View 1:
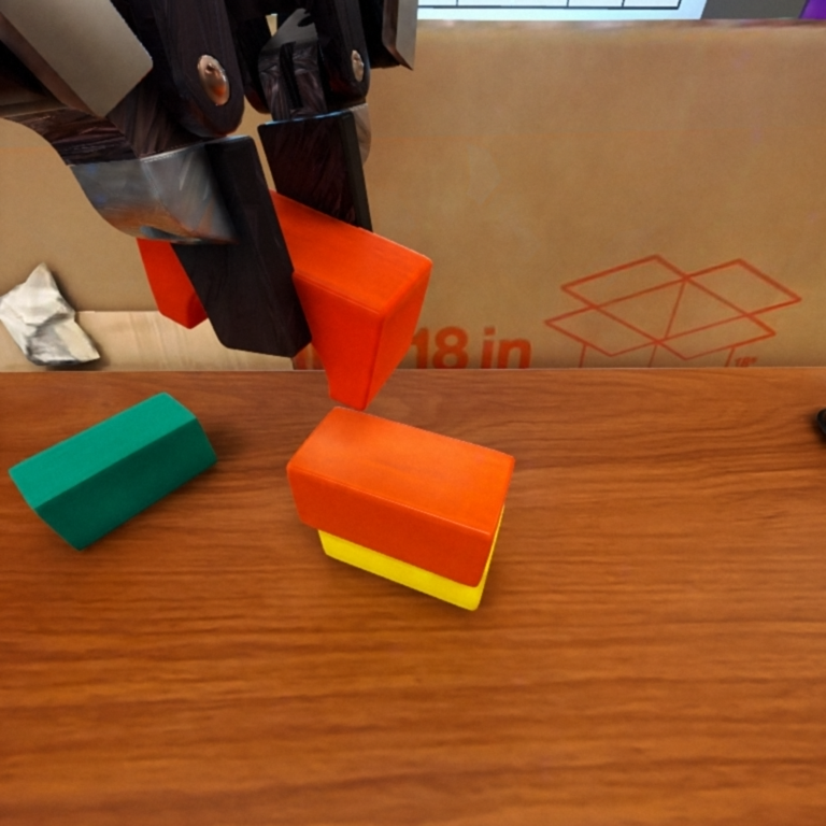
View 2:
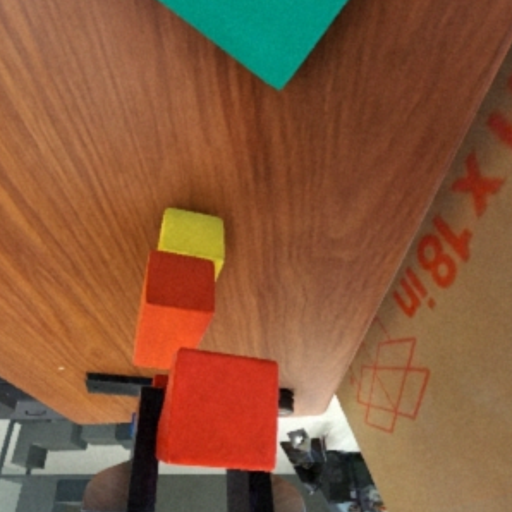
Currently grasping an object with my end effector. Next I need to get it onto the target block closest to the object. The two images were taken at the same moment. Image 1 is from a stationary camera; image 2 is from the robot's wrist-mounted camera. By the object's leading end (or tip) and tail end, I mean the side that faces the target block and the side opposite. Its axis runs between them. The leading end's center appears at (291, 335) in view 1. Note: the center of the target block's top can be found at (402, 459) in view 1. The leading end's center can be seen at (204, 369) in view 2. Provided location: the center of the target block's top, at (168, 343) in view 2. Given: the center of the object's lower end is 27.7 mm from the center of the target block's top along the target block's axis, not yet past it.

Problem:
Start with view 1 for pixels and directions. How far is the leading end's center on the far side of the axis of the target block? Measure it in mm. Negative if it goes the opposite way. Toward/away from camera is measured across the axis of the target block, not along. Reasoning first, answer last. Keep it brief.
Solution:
View 1: leading end at (291, 335), target block at (402, 459)
View 2: leading end at (204, 369), target block at (168, 343)
Let g be the gap along the axis, d the offset away from view 1's camera, and s the offset to the right in view 1
s ≈ -25.5 mm
In view 1 it looks 34.5 mm out along the axis: 0.65 g + 0.75 d + 0.13 s = 34.5
In view 2 it looks 8.3 mm out along the axis: 0.88 g - 0.2 d + 0.42 s = 8.3
Solving: g = 27.6 mm, d = 26.5 mm
=> 26.5
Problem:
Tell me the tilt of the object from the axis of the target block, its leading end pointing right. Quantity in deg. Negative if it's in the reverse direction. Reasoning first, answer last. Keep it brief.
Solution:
Leading end at (291, 335)
20 mm back along its center line: (291, 268)
If it were straight, that would be at (274, 262)
The difference has a component of 17.3 px right
At about 4.35 px/mm, that's 17.3 / 4.35 = 4.0 mm
Its tail end leans asin(4.0 / 20) = 12° that way, so its leading end points left
=> -12
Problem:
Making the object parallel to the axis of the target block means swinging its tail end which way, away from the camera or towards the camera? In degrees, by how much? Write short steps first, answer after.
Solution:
If it were straight, the object would be seen about 60° from end-on
It's seen about 51° from end-on
Its tail end leans 60 - 51 = 9° towards the camera, so its leading end points away from the camera
=> Away, 9°
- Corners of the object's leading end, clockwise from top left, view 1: (156, 316), (234, 271), (408, 352), (362, 415)
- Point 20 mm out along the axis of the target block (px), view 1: (401, 406)
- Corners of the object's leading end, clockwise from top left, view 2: (177, 345), (280, 359), (219, 384), (152, 376)
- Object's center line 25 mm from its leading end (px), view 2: (197, 445)
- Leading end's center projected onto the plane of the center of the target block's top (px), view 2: (204, 304)
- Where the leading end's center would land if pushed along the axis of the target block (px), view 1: (308, 410)
